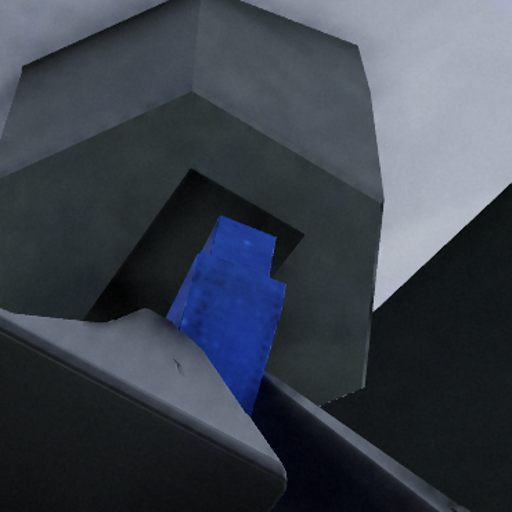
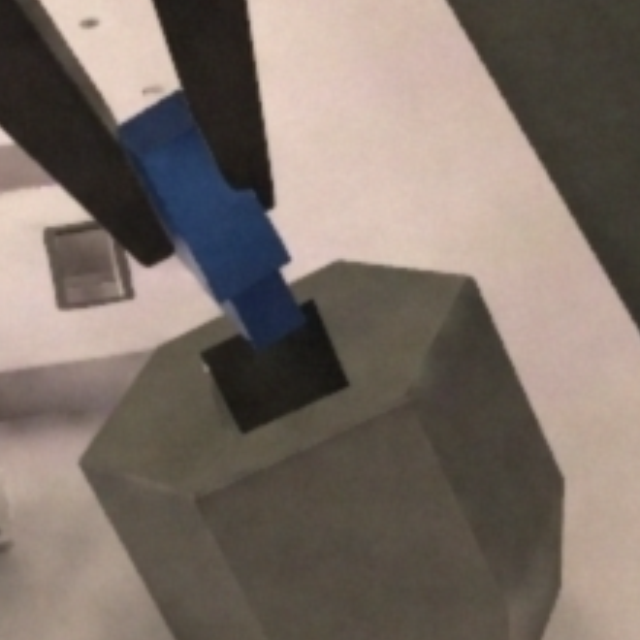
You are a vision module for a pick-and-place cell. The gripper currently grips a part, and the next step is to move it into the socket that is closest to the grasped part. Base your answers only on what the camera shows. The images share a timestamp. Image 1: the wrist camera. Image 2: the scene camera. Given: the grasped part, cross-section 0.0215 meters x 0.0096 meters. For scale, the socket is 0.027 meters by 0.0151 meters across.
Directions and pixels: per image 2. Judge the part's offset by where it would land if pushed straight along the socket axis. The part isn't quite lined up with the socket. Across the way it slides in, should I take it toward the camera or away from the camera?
toward

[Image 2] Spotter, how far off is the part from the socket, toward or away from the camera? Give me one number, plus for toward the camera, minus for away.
-5.3 mm

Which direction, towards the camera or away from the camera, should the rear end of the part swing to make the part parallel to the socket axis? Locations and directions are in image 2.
Away

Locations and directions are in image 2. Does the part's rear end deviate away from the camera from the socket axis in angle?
No

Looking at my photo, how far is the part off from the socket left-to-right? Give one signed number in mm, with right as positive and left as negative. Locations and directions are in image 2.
+1.4 mm

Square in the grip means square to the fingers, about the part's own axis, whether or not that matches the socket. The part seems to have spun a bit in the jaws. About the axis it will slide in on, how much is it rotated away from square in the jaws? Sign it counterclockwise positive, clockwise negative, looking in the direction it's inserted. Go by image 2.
10.1°

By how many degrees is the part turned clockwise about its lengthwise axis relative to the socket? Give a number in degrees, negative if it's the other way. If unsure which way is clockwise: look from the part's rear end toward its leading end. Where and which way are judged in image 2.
-10.5

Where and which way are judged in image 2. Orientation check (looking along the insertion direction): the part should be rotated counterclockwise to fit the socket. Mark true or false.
False
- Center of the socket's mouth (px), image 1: [182, 289]
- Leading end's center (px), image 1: [215, 287]
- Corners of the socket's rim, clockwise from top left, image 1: [190, 167], [305, 234], [176, 402], [64, 343]
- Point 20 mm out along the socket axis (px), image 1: [174, 390]
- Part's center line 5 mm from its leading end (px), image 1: [209, 316]
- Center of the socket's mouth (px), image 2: [270, 368]
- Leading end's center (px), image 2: [253, 304]
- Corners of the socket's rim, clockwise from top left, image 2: [199, 352], [312, 298], [350, 385], [225, 444]
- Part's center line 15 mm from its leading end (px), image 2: [200, 204]
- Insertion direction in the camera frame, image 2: [0.45, 0.81, 0.38]
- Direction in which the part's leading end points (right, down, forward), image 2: [0.45, 0.72, 0.52]
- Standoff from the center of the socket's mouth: 5.9 mm
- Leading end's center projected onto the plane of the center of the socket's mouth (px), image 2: [273, 346]
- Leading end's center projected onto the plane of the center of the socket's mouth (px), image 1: [217, 260]

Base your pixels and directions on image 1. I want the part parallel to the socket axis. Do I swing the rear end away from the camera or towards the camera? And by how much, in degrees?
8.1° towards

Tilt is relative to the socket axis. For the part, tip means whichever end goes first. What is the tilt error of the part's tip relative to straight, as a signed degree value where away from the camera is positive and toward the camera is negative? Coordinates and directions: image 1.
-8.1°
